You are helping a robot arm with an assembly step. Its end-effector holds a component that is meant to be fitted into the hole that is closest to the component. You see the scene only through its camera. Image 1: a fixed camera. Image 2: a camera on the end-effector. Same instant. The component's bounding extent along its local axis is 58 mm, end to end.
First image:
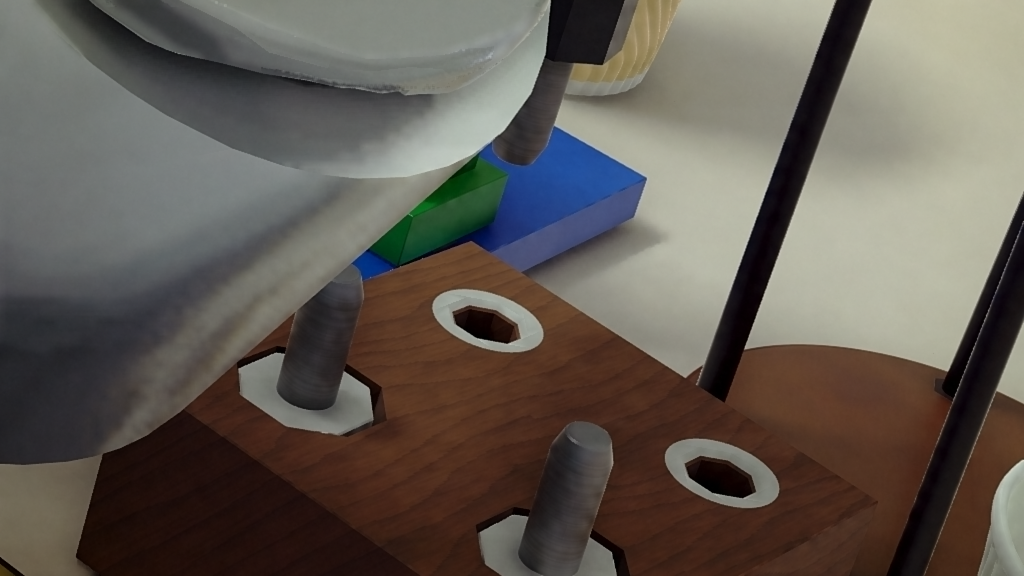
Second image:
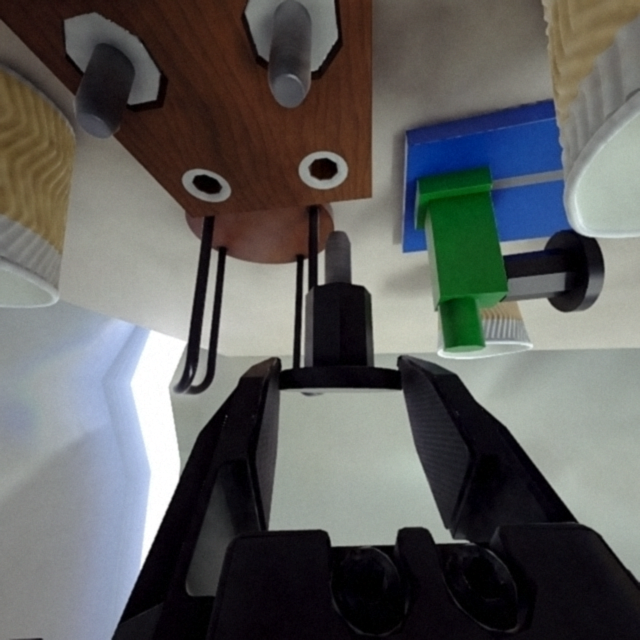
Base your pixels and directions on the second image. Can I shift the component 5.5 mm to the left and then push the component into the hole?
Yes. It's already straight, so go ahead.
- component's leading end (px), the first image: (512, 156)
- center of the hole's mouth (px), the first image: (488, 320)
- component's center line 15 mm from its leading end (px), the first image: (538, 79)
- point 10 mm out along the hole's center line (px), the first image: (503, 271)
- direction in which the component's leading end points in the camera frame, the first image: [-0.28, 0.84, 0.46]
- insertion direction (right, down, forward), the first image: [-0.27, 0.84, 0.46]
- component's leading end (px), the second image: (337, 235)
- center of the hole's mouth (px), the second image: (323, 171)
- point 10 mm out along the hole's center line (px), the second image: (323, 191)
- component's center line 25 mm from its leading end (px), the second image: (338, 296)
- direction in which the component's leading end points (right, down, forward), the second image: [0.01, -0.96, 0.27]
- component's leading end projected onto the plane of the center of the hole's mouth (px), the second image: (336, 170)
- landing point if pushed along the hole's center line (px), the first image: (465, 304)

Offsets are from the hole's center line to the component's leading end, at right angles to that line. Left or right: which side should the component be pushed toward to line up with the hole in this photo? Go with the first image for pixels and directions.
right

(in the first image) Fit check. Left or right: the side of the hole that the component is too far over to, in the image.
Left
